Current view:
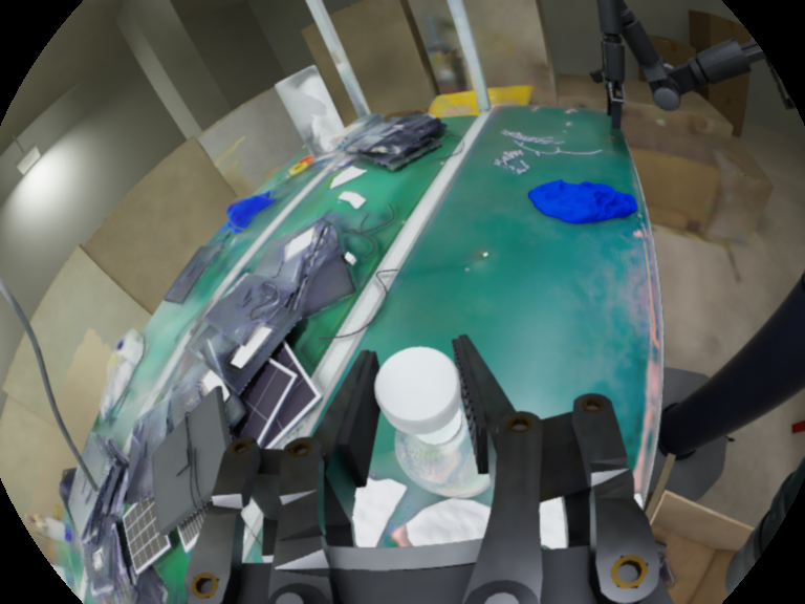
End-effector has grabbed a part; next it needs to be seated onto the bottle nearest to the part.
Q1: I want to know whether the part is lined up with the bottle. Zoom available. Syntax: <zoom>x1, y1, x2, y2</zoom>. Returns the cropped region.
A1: <zoom>350, 350, 480, 480</zoom>
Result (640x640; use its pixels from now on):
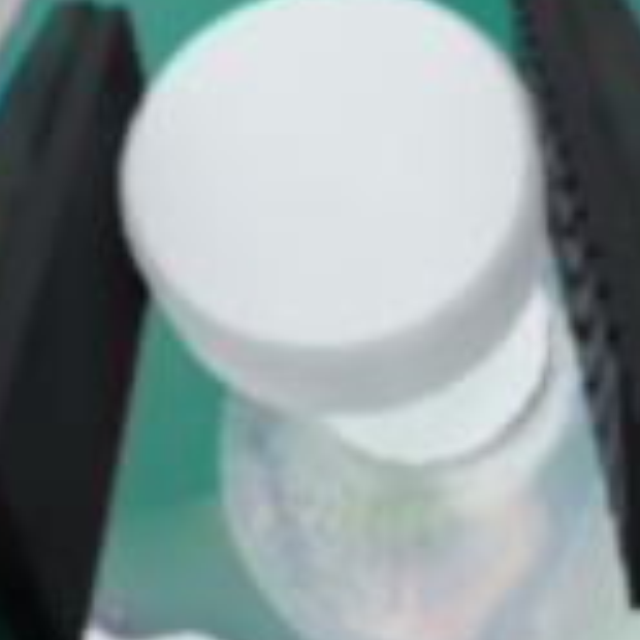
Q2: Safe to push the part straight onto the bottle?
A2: No. Tilt the part's upper end 8 degrees left, pivoting on its bottom. Move the part 3.2 mm left and 2.3 mm up in the image. Then push it straight on.
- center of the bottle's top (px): (422, 341)
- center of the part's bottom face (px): (349, 231)
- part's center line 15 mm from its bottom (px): (328, 166)
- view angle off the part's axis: 22 degrees
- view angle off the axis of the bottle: 20 degrees
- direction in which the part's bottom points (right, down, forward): [0.17, 0.62, 0.76]
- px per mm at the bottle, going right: 8.3
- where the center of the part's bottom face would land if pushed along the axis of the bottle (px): (450, 356)
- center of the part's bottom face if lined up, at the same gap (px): (315, 211)
